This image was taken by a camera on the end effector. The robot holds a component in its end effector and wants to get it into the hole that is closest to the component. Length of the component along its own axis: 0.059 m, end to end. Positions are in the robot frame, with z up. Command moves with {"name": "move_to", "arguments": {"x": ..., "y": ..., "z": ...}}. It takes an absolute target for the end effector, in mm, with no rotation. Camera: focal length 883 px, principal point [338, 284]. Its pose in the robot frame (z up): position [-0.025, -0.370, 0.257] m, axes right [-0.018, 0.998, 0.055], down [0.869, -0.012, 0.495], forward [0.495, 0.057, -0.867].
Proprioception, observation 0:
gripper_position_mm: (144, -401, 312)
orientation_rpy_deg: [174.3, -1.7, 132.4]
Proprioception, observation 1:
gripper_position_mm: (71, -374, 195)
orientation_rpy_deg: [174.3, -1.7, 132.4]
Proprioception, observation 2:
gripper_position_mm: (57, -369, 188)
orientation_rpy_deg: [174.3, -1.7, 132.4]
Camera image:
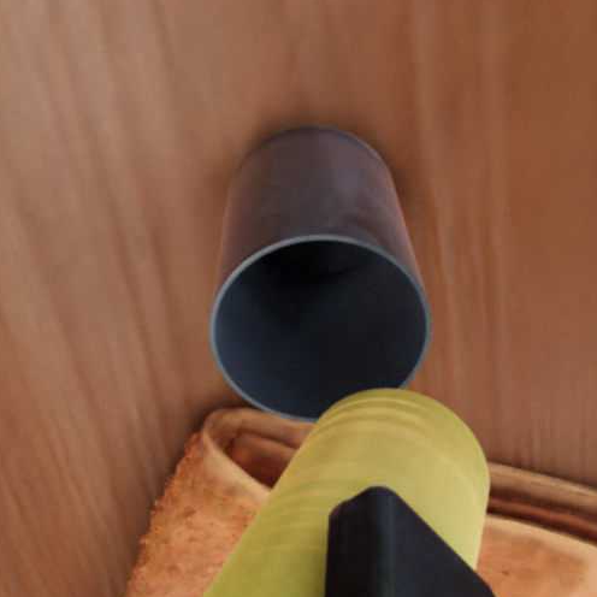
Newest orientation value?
[174.3, -1.7, 132.4]
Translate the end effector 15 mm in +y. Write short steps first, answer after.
Now at (57, -369, 188)
Move by (0, 15, 0)
x: 57 + 0 = 57
y: -369 + 15 = -354
z: 188 + 0 = 188
Answer: {"name": "move_to", "arguments": {"x": 57, "y": -354, "z": 188}}
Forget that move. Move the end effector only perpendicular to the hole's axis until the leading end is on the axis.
{"name": "move_to", "arguments": {"x": 57, "y": -379, "z": 188}}
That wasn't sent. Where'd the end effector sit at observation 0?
(144, -401, 312)
